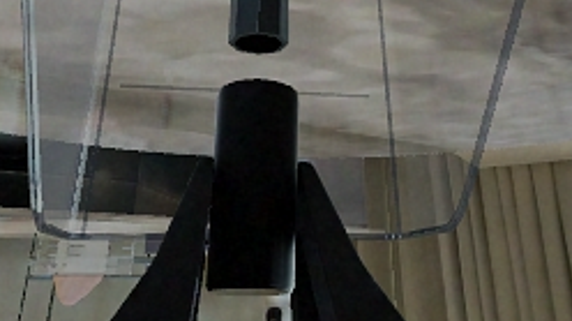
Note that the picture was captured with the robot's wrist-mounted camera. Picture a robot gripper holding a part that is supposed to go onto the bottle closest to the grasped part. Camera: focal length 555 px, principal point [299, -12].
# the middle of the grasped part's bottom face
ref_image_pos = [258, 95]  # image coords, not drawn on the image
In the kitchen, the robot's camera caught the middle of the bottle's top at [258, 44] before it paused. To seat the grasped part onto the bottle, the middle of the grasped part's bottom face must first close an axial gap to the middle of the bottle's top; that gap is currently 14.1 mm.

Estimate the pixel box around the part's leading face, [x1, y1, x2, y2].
[217, 78, 298, 110]

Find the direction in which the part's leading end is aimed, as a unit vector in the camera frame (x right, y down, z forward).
[0.00, -0.83, 0.55]

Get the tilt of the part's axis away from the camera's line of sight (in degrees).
67.4°

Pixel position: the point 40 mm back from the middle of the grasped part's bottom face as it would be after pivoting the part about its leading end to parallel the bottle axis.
[254, 272]

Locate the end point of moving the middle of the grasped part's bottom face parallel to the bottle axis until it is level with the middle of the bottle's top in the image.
[259, 43]

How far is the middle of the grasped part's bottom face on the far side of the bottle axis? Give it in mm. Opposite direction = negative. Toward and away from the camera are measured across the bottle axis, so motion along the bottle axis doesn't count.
-0.4

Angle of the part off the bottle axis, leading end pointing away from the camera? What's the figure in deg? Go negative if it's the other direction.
5.9

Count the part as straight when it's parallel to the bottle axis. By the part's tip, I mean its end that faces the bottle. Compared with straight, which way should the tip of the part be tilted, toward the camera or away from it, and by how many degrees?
Toward the camera, 5.9°

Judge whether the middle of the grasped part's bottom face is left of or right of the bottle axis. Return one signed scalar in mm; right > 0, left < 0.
0.3

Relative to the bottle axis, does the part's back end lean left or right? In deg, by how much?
left, 1.2°
